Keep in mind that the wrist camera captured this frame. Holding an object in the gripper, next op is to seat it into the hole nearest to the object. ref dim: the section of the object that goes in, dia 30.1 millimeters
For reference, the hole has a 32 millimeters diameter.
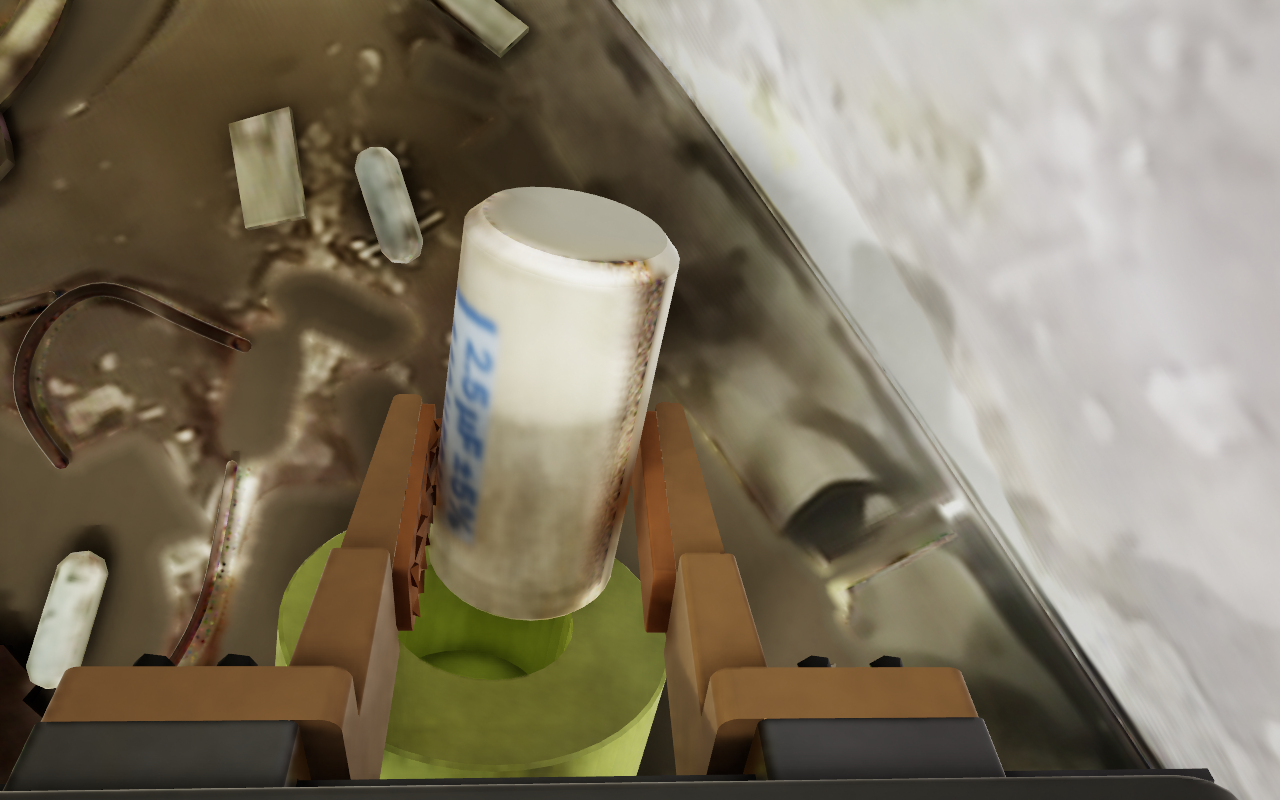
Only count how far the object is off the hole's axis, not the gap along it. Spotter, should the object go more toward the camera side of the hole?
No

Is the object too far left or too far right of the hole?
right

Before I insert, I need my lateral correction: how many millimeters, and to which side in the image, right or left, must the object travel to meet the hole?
4.4 mm, left

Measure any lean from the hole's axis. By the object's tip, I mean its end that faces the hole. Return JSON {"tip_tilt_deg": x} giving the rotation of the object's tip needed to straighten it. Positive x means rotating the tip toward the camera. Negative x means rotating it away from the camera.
{"tip_tilt_deg": 4}

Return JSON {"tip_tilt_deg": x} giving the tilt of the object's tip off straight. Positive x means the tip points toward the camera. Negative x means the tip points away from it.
{"tip_tilt_deg": -4}
